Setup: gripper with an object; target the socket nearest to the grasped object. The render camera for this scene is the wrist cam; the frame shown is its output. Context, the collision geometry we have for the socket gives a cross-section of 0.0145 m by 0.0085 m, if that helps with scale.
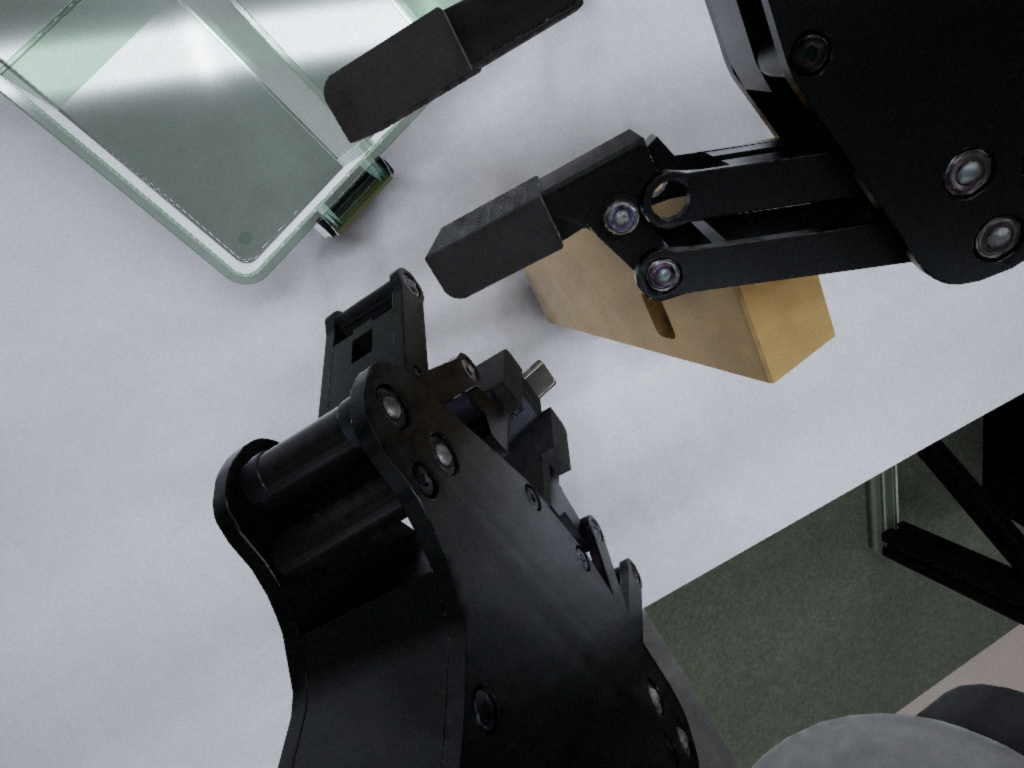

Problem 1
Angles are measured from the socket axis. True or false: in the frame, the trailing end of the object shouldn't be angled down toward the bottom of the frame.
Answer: True

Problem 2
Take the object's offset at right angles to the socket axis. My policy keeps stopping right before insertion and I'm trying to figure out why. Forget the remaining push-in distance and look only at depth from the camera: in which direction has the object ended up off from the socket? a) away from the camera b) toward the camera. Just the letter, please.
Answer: b

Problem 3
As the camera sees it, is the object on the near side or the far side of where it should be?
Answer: the near side

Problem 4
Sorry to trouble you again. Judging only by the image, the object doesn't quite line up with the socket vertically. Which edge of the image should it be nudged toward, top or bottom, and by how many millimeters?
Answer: Bottom, 4.6 mm

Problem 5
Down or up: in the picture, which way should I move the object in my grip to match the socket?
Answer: down
